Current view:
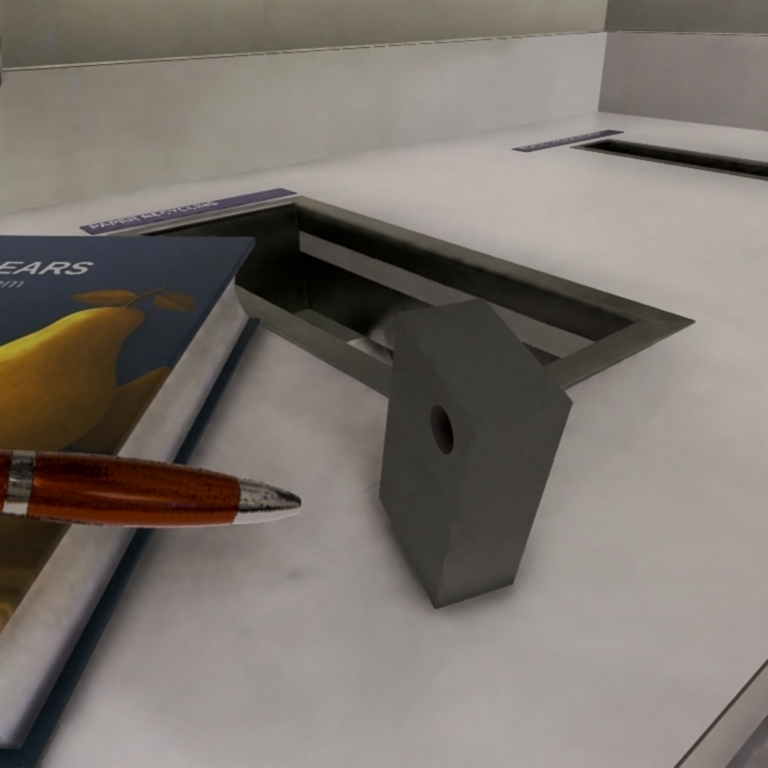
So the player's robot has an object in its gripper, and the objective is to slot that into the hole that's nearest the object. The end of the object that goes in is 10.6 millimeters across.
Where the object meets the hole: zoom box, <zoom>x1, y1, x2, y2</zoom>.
<zoom>40, 260, 470, 690</zoom>
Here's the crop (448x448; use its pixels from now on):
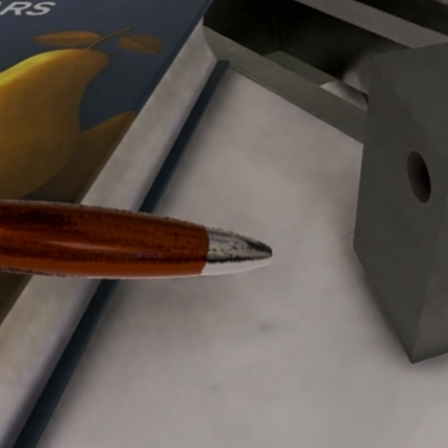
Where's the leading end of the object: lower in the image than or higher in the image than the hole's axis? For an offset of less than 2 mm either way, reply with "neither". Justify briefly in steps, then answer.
Leading end at [269, 255], hole at [418, 176]
Gap along the axis ≈ 35.1 mm
Pushed straight in, it lands at [420, 216]
Its miss has a component of 39.2 px down in the image
Scale that way ≈ 4.53 px/mm
Offset = 39.2 / 4.53 = 8.7 mm
Answer: Lower
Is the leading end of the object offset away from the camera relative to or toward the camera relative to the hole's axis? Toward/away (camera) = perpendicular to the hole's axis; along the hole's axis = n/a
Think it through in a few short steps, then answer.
Leading end at [269, 255], hole at [418, 176]
Gap along the axis ≈ 35.1 mm
Pushed straight in, it lands at [420, 216]
Its miss has a component of 8.1 px away from the camera
Scale that way ≈ 1.73 px/mm
Offset = 8.1 / 1.73 = 4.7 mm
Answer: Away
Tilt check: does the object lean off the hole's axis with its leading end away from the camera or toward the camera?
Away
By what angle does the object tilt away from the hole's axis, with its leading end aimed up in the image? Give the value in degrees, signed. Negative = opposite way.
-17
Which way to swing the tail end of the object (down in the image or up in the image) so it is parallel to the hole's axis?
Down
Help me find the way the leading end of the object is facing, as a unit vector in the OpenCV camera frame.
[0.86, 0.15, 0.49]
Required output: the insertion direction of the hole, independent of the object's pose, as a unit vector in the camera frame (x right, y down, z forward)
[0.93, -0.19, 0.33]
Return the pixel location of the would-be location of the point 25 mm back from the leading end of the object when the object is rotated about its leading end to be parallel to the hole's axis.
[147, 286]
